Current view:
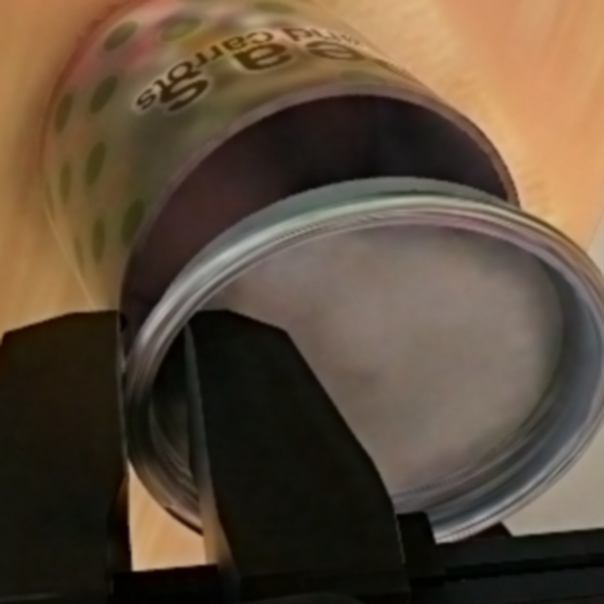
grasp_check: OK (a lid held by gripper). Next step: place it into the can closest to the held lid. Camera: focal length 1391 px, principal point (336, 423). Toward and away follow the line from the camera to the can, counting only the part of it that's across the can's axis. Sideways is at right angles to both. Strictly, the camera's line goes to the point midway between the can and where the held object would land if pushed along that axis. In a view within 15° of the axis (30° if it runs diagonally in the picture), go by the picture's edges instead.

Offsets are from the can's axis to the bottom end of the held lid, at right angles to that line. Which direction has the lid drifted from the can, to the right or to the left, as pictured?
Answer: It has drifted to the left.

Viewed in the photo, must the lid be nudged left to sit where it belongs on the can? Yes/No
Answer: No

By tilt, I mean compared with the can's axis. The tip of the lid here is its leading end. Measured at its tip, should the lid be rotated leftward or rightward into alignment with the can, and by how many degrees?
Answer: Leftward, 17°

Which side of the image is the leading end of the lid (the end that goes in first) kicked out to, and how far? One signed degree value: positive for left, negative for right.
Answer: -17°

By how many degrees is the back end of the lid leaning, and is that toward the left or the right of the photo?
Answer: 17°, toward the left.

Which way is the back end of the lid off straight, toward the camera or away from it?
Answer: Away from the camera, by 4°.

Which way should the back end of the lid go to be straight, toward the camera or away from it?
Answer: Toward the camera, by 4°.

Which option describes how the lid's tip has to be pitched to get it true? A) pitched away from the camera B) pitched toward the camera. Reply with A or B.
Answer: A

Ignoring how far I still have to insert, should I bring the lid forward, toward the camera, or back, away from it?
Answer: I should bring it back.

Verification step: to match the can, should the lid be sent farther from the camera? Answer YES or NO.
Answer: YES

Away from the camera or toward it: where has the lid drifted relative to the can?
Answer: Toward it
